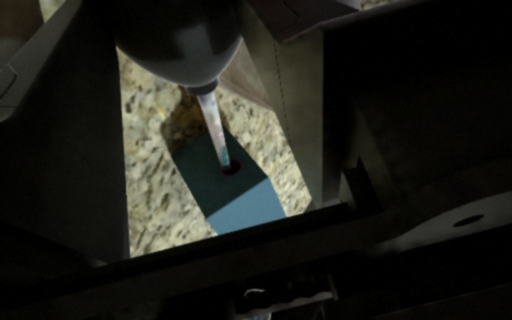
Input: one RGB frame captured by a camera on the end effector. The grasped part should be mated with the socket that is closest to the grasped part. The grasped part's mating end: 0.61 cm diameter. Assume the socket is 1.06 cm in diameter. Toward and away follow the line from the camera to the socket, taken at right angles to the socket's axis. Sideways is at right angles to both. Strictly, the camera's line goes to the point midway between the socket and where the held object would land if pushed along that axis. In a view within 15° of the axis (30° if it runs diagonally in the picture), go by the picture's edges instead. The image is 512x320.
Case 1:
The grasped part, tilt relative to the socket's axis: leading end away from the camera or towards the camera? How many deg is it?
5° away

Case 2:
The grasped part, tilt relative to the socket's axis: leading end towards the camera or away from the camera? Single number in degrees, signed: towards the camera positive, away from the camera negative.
-5

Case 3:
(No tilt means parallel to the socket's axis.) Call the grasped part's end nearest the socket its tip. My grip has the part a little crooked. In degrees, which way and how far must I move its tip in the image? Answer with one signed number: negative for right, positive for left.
-9°

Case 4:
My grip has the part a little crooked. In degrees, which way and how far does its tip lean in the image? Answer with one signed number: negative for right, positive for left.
9°

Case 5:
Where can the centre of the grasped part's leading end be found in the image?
(226, 168)

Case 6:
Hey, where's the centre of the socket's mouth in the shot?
(231, 167)

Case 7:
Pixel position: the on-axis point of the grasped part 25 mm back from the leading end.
(216, 136)

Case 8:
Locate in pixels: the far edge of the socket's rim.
(228, 161)

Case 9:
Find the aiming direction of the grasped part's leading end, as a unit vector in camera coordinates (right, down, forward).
[0.12, 0.64, 0.75]

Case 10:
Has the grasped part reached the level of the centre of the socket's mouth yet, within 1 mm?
Yes

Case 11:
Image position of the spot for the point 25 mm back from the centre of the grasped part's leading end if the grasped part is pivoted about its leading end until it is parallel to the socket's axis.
(208, 136)

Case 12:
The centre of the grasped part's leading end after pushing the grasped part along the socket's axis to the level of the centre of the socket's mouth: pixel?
(227, 169)
